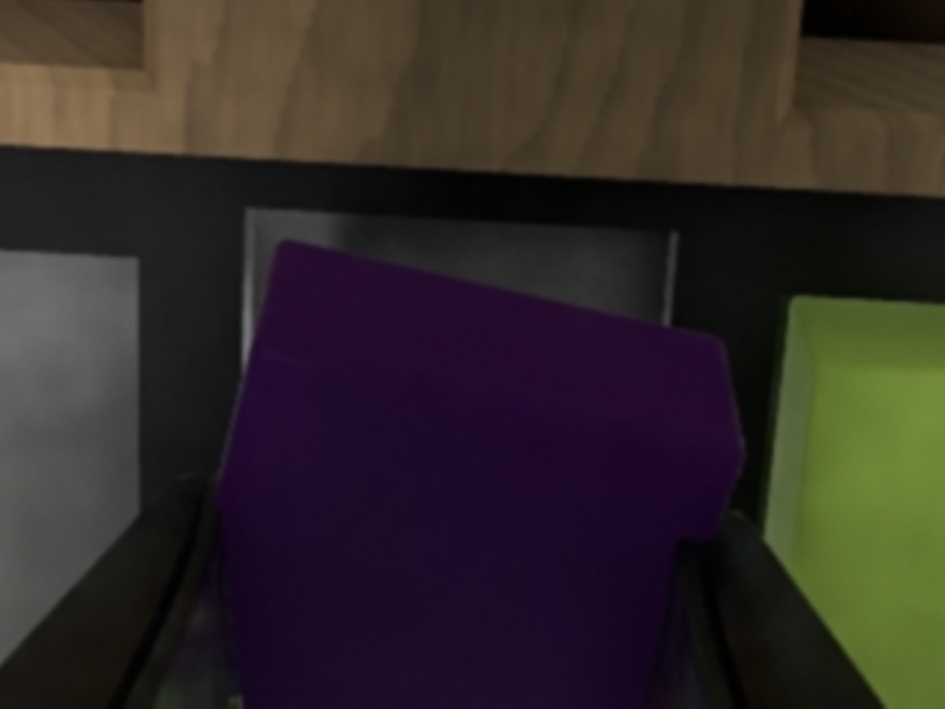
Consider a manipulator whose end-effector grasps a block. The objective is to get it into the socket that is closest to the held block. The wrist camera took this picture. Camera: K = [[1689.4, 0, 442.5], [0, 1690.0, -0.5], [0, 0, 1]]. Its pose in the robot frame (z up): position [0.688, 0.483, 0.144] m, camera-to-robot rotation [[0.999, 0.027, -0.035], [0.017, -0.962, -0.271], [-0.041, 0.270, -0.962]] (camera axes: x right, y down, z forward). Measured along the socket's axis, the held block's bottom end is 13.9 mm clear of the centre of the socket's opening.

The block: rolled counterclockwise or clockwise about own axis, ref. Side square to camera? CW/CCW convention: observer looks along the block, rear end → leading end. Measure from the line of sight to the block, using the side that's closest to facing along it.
Clockwise
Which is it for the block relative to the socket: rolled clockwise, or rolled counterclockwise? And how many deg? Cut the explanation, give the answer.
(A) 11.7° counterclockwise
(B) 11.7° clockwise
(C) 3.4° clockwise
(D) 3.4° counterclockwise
B
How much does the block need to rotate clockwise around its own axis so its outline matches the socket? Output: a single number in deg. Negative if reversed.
-11.7
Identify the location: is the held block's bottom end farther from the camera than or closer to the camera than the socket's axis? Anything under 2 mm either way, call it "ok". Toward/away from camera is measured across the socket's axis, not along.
Closer
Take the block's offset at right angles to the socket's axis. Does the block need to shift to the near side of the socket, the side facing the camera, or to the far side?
far
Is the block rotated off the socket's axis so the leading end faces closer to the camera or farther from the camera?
Closer
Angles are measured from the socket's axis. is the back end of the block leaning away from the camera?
yes
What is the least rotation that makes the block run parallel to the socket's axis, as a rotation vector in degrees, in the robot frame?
[-8, 0, 0]
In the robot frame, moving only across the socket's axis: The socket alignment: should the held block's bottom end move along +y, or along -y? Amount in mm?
5 mm -y
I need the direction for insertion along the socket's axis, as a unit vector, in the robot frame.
[0.00, 0.00, -1.00]
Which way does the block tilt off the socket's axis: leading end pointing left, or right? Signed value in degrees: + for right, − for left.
-0.8
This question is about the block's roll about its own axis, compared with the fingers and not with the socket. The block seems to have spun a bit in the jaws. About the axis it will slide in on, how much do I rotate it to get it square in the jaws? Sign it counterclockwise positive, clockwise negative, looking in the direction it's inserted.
11.8°
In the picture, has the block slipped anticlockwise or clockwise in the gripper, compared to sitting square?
clockwise
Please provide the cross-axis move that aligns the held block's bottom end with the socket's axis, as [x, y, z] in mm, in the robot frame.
[-0.3, -4.6, 0.0]
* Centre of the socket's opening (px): [451, 414]
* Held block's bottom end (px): [448, 461]
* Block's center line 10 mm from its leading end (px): [442, 577]
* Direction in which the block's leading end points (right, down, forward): [0.04, -0.41, 0.91]
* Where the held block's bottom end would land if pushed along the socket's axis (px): [455, 355]
